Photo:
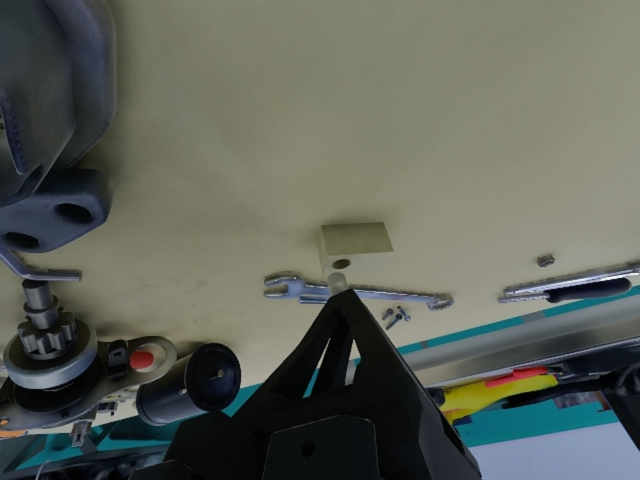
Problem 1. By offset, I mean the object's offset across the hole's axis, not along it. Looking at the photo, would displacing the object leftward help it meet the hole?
No
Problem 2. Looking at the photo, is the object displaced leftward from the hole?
Yes
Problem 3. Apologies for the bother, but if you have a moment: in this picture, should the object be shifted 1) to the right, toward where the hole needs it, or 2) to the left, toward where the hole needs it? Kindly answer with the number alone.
1
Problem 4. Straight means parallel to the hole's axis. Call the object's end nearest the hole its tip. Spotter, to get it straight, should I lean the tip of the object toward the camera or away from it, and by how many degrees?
Toward the camera, 21°
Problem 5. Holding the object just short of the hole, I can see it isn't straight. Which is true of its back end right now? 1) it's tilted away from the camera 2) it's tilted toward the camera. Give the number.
2
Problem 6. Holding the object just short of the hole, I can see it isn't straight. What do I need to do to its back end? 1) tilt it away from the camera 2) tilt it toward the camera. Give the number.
1
